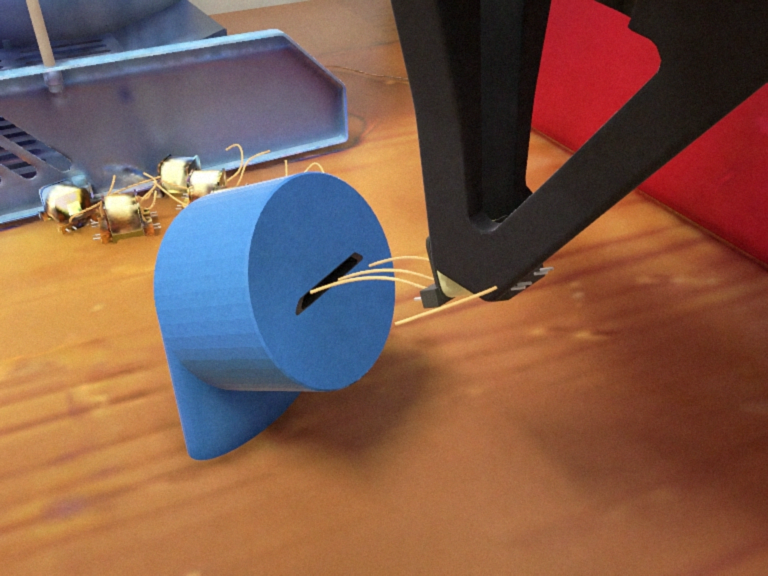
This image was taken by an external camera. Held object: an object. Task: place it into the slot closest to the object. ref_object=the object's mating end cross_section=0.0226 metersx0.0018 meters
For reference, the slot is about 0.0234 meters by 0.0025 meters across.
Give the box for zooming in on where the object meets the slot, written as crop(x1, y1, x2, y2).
crop(240, 190, 460, 410)
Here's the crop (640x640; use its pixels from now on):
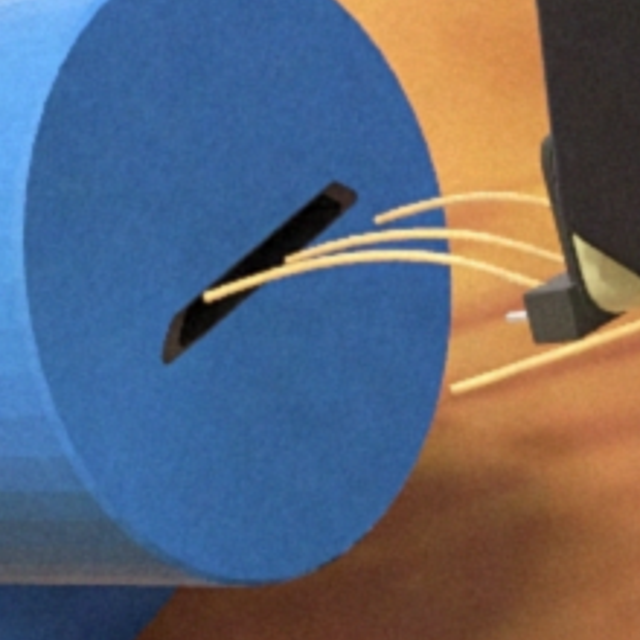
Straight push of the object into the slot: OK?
No. Roll the object 13° counterclockwise, as seen from its back end. Then guide it straight in.
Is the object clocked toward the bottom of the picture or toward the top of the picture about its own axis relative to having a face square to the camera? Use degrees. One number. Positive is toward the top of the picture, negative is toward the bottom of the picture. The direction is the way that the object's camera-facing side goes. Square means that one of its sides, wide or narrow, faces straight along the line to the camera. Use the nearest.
-11
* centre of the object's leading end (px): (294, 256)
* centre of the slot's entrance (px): (261, 263)
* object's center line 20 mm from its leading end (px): (495, 227)
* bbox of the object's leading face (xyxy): [205, 215, 376, 300]
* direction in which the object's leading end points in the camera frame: [-0.78, 0.10, 0.62]
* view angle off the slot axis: 48°
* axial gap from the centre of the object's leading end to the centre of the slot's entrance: 4 mm
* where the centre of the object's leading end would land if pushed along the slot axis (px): (261, 259)
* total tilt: 1°
